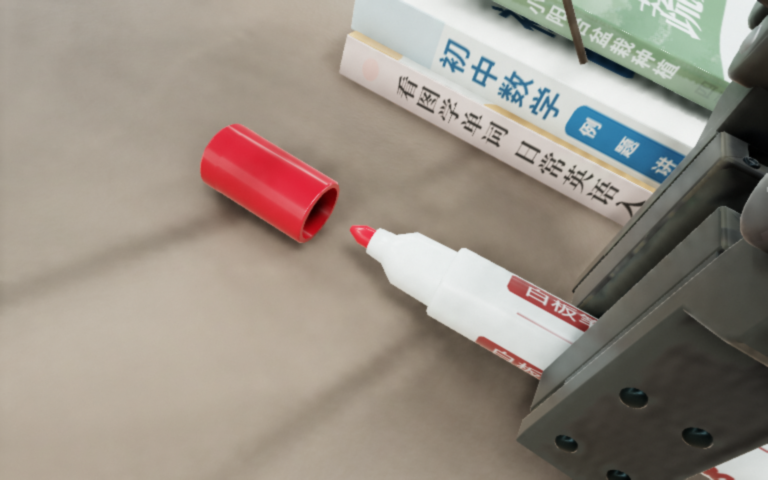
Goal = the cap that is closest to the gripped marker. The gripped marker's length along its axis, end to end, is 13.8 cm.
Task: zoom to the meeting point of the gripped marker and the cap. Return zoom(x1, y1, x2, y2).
zoom(230, 90, 460, 320)
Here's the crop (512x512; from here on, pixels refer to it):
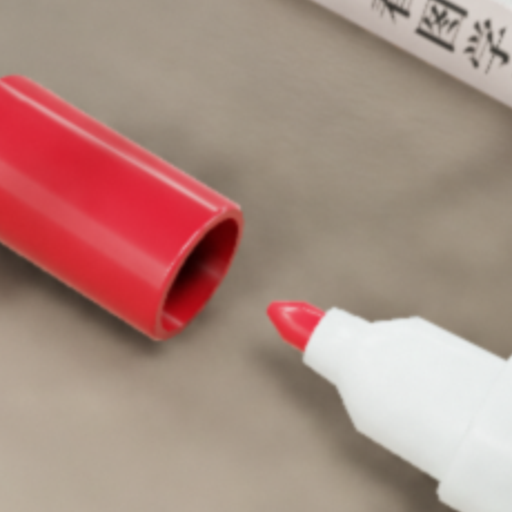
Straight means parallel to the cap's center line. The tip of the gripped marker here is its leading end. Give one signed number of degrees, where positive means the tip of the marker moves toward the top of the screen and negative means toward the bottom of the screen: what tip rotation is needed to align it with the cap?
2.3
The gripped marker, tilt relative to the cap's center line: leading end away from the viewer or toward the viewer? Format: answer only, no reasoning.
away
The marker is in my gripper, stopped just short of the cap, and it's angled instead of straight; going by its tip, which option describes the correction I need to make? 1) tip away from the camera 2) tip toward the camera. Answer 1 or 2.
2
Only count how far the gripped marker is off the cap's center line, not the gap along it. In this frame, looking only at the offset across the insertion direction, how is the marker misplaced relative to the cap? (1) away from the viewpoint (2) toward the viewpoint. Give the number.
2
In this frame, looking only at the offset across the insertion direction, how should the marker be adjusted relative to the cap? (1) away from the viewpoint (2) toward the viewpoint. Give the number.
1
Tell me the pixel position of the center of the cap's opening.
(200, 275)
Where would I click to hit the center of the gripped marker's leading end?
(270, 307)
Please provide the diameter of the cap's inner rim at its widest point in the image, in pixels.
130 px
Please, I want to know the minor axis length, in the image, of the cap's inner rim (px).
40 px
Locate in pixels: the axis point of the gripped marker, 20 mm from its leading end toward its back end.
(441, 403)
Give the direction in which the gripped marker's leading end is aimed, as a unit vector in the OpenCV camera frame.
[-0.85, -0.47, 0.22]
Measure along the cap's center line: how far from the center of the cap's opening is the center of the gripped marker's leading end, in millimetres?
8.8 mm
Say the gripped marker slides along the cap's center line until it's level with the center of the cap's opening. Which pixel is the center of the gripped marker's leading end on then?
(200, 264)
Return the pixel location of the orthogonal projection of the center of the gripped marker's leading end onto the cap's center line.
(269, 317)
